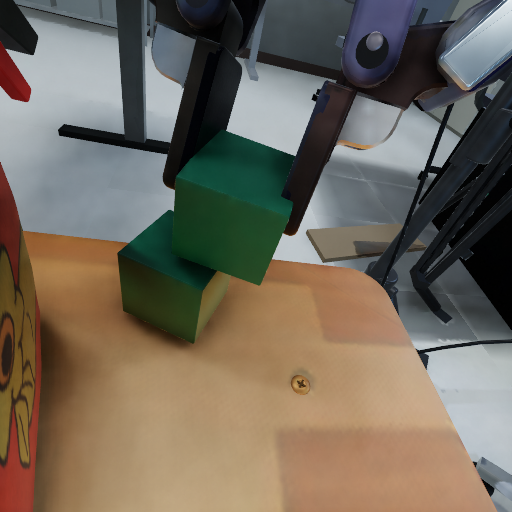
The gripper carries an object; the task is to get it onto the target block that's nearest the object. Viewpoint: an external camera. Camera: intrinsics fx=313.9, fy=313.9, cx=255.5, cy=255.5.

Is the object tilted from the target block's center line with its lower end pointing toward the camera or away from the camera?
Away
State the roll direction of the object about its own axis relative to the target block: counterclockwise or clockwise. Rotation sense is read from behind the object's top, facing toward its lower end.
Counterclockwise
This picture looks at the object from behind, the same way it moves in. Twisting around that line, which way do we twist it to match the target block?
Clockwise.
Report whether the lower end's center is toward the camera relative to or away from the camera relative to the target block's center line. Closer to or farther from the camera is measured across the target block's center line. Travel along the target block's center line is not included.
Away
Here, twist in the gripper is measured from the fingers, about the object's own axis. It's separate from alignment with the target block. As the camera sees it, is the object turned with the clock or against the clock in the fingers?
against
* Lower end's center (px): [229, 239]
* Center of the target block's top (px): [183, 244]
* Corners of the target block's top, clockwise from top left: [115, 252], [168, 208], [240, 238], [202, 291]
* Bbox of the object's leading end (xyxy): [170, 200, 279, 287]
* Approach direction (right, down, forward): [-0.22, 0.73, 0.65]
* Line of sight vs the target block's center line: 49°
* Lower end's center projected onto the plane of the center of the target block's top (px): [228, 246]
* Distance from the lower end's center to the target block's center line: 15.1 mm
